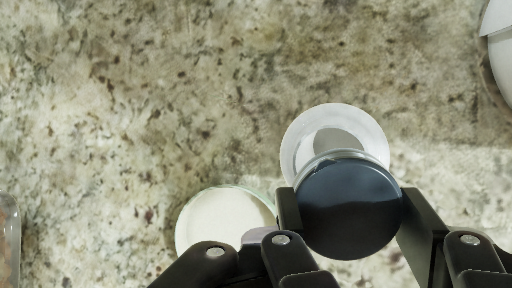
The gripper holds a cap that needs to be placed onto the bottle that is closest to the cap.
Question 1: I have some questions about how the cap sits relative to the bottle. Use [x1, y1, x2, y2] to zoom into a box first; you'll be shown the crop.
[230, 48, 470, 288]
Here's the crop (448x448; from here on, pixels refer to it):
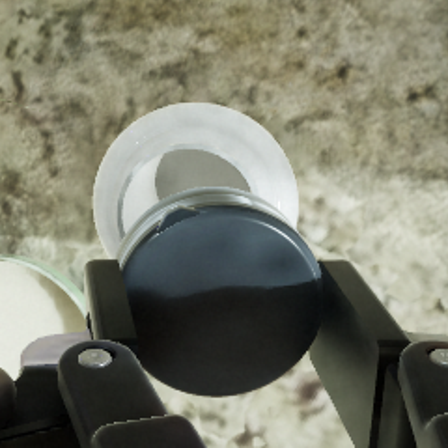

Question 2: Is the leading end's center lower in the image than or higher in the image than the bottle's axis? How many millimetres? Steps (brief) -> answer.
Leading end at (209, 279), bottle at (188, 215)
Gap along the axis ≈ 10.5 mm
Pushed straight on, it lands at (210, 270)
Its miss has a component of 54.2 px down in the image
Scale that way ≈ 4.52 px/mm
Offset = 54.2 / 4.52 = 12.0 mm
So: 12.0 mm lower

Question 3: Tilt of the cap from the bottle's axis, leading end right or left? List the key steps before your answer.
Leading end at (209, 279)
10 mm back along its center line: (217, 299)
If it were straight, that would be at (208, 288)
The difference has a component of 9.3 px right
At about 5.24 px/mm, that's 9.3 / 5.24 = 1.8 mm
Its tail end leans asin(1.8 / 10) = 10° that way, so its leading end points left
So: Left

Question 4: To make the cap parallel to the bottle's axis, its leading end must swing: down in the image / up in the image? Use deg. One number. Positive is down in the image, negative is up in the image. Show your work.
Leading end at (209, 279)
10 mm back along its center line: (217, 299)
If it were straight, that would be at (208, 288)
The difference has a component of 10.2 px down in the image
At about 5.07 px/mm, that's 10.2 / 5.07 = 2.0 mm
Its tail end leans asin(2.0 / 10) = 12° that way, so its leading end points up in the image
So: +12

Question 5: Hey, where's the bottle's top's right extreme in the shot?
(263, 216)

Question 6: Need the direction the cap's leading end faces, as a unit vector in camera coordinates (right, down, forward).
[0.03, -0.27, 0.96]

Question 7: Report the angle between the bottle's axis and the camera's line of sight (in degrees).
7
